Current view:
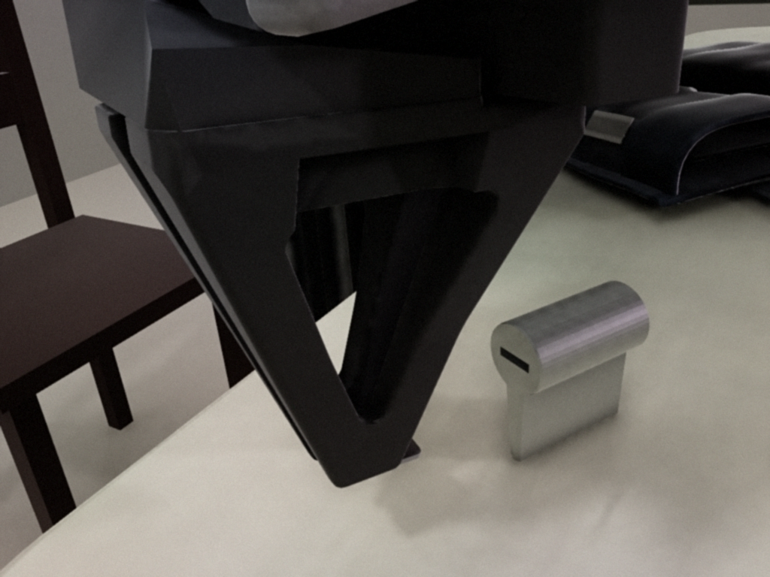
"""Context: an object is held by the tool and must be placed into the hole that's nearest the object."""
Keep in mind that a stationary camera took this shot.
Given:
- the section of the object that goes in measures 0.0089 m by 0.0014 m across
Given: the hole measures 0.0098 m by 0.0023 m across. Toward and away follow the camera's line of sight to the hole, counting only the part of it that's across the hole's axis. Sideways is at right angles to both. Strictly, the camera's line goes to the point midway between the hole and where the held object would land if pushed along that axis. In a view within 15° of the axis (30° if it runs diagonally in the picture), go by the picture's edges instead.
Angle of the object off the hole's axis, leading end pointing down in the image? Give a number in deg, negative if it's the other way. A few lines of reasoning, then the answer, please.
Leading end at (412, 440)
10 mm back along its center line: (371, 453)
If it were straight, that would be at (372, 459)
The difference has a component of 5.4 px up in the image
At about 4.93 px/mm, that's 5.4 / 4.93 = 1.1 mm
Its tail end leans asin(1.1 / 10) = 6° that way, so its leading end points down in the image
=> 6
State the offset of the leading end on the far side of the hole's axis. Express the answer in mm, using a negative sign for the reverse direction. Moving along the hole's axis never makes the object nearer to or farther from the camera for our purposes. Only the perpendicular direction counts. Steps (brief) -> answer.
Leading end at (412, 440), hole at (514, 359)
Gap along the axis ≈ 28.3 mm
Pushed straight in, it lands at (515, 394)
Its miss has a component of 13.7 px away from the camera
Scale that way ≈ 2.37 px/mm
Offset = 13.7 / 2.37 = 5.8 mm
=> 5.8
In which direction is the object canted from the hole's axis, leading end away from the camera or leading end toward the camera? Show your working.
Leading end at (412, 440)
10 mm back along its center line: (371, 453)
If it were straight, that would be at (372, 459)
The difference has a component of 1.3 px toward the camera
At about 1.63 px/mm, that's 1.3 / 1.63 = 0.8 mm
Its tail end leans asin(0.8 / 10) = 5° that way, so its leading end points away from the camera
=> Away
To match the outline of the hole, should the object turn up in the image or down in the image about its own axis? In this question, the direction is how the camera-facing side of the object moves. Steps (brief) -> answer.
Across its leading end, its midline runs from (402, 427) to (422, 454)
Matched to the hole, that would run from (402, 430) to (423, 451)
So it's rolled about 13° down in the image
=> Up
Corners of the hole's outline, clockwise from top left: (500, 346), (529, 364), (528, 373), (500, 354)
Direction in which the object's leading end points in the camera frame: [0.87, -0.16, 0.47]
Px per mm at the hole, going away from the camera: 2.4
